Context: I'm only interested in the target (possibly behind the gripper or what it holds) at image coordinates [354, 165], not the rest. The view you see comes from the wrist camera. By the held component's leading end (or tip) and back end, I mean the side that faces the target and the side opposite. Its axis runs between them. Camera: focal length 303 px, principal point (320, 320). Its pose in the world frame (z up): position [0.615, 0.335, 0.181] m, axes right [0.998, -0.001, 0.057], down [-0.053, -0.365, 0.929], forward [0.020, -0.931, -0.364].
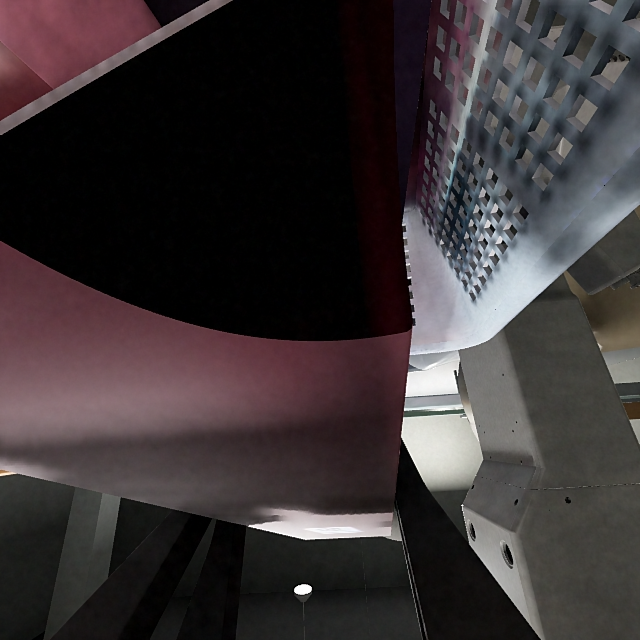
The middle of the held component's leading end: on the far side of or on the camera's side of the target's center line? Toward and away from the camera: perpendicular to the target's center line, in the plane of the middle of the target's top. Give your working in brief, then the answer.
Leading end at (308, 365), target at (354, 165)
Gap along the axis ≈ 90.6 mm
Pushed straight on, it lands at (301, 201)
Its miss has a component of 29.4 px away from the camera
Scale that way ≈ 1.52 px/mm
Offset = 29.4 / 1.52 = 19.3 mm
Answer: Far side

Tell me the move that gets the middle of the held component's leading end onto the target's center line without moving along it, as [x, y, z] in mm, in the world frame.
[26.5, 21.6, 0.0]

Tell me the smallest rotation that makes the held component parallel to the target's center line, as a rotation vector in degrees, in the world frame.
[17, 2, 0]

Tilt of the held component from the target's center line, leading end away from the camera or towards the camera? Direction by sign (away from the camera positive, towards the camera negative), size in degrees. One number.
17

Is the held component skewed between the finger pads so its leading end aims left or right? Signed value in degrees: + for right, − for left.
0

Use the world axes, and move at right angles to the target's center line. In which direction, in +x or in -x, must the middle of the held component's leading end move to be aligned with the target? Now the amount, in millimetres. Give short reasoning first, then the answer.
Move right ≈ 28.3 mm, along [1.00, 0.08, 0.00]
Move away from the camera ≈ -19.3 mm, along [0.08, -1.00, 0.00]
x: 28.3 × 1.0 + -19.3 × 0.08 = 26.8 mm
Answer: 26.8 mm +x

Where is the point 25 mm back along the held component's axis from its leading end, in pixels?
(309, 422)

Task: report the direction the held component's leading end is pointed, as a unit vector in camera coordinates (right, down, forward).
[-0.03, -0.78, 0.62]

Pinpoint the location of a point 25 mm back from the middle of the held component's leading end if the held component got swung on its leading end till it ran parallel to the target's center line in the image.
(311, 426)

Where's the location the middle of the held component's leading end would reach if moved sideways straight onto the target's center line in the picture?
(378, 348)
